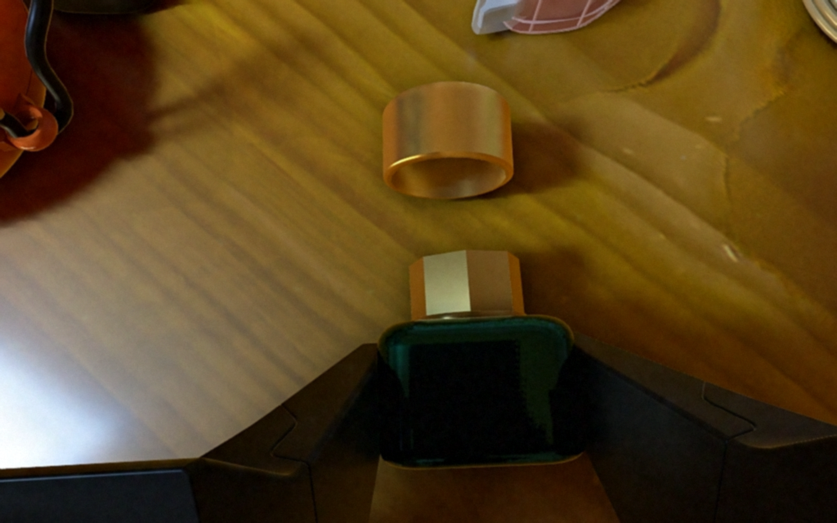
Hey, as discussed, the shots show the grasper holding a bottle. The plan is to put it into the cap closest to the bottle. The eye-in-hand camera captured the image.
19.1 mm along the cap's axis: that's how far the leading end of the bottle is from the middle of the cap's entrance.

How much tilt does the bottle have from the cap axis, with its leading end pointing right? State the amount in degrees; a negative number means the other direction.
-2

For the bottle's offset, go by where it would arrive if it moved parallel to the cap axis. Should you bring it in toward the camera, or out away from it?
In toward the camera

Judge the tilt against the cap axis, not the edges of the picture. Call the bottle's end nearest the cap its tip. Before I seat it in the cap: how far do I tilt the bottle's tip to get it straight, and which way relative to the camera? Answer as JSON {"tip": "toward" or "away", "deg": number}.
{"tip": "toward", "deg": 3}

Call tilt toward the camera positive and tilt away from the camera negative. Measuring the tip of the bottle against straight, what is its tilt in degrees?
-3°
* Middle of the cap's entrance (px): (447, 179)
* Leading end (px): (463, 261)
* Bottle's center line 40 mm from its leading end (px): (475, 442)
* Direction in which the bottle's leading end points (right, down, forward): [-0.04, -0.97, 0.24]
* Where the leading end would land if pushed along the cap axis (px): (460, 183)
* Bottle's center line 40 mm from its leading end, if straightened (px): (470, 441)
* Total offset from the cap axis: 4.2 mm
